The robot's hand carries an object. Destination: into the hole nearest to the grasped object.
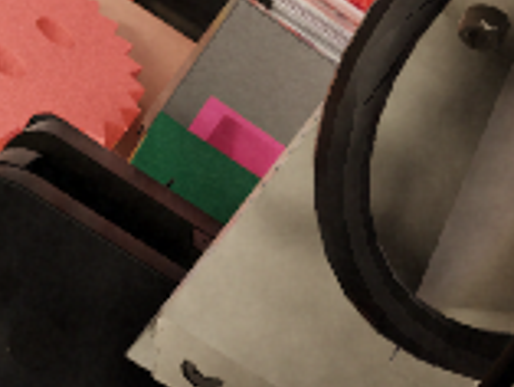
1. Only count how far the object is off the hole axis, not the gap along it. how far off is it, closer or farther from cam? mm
closer, 6.0 mm
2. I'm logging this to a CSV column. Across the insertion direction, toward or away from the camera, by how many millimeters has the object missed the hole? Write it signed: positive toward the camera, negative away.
6.0
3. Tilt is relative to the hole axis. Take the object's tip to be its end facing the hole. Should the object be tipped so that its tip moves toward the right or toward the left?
Its tip should move toward the left.
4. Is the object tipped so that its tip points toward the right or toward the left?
Its tip points toward the right.
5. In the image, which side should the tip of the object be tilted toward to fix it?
Left
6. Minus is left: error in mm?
-22.3 mm
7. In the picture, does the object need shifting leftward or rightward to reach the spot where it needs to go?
It needs shifting rightward.
